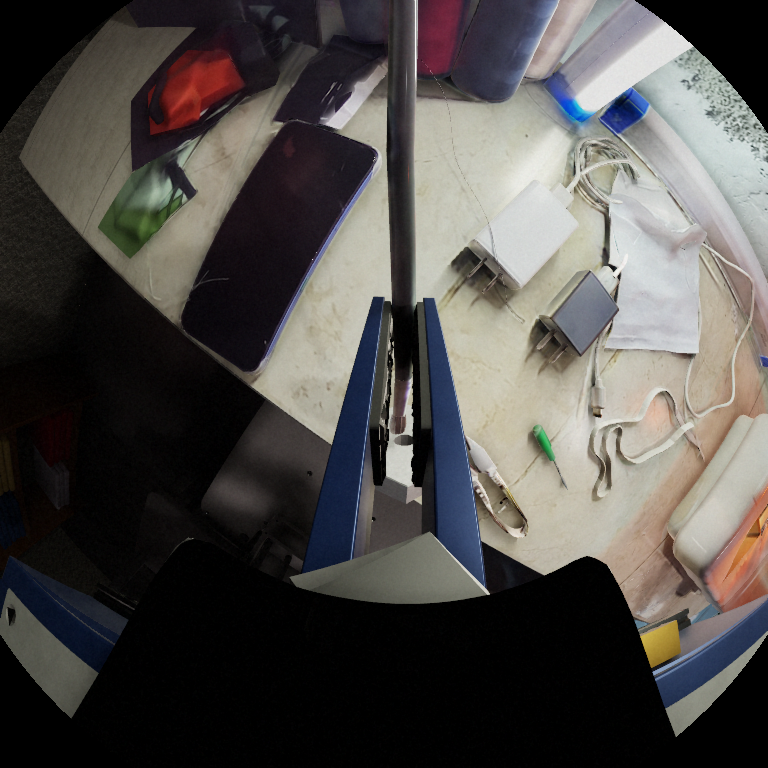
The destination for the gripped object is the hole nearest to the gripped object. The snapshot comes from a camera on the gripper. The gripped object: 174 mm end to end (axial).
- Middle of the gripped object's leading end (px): [397, 433]
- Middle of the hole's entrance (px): [404, 440]
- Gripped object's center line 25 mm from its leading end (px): [398, 404]
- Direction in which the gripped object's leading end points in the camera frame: [0.01, 0.63, 0.77]
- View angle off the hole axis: 37.8°
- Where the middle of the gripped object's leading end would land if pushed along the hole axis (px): [397, 439]
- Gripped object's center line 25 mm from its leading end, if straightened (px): [397, 397]
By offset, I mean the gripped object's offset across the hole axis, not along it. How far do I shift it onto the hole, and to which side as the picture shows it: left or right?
4 mm to the right
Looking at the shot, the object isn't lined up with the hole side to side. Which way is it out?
Left
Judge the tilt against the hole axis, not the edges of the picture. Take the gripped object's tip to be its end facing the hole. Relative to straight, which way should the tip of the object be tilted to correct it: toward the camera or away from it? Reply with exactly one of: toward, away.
toward
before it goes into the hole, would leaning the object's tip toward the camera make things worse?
no
